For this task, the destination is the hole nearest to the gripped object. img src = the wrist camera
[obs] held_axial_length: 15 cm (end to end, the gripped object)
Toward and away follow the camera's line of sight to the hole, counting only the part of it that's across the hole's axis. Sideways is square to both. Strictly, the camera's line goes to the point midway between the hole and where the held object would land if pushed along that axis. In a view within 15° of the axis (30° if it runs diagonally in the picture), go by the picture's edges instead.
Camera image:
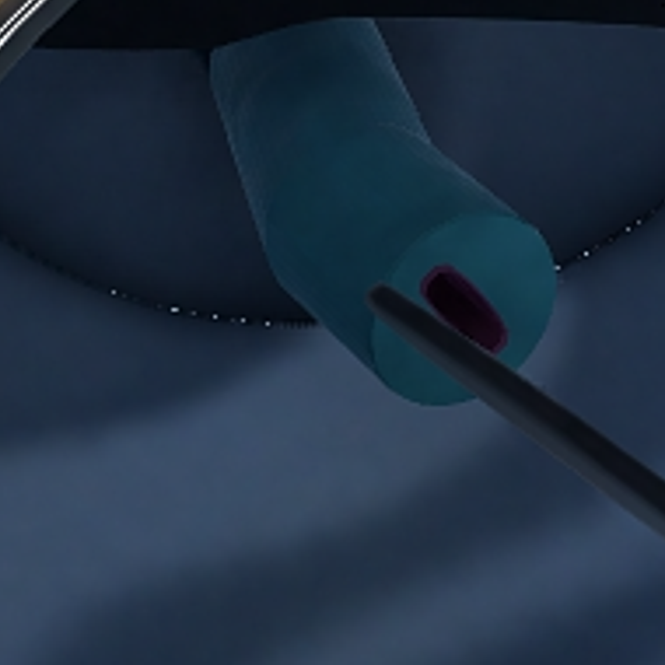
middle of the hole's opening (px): [466, 311]
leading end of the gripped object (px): [384, 302]
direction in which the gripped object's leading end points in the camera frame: [-0.59, -0.31, 0.74]
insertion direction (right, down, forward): [-0.56, -0.37, 0.74]
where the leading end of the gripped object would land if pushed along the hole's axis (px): [330, 253]
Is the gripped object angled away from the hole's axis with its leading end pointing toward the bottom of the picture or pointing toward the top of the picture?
down
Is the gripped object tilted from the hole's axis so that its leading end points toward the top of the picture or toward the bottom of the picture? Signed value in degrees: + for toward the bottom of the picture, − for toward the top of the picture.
4.0
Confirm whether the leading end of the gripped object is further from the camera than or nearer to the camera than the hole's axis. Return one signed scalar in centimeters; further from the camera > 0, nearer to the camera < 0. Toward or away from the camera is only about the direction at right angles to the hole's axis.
-1.72
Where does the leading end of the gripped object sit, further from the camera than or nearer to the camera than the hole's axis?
nearer
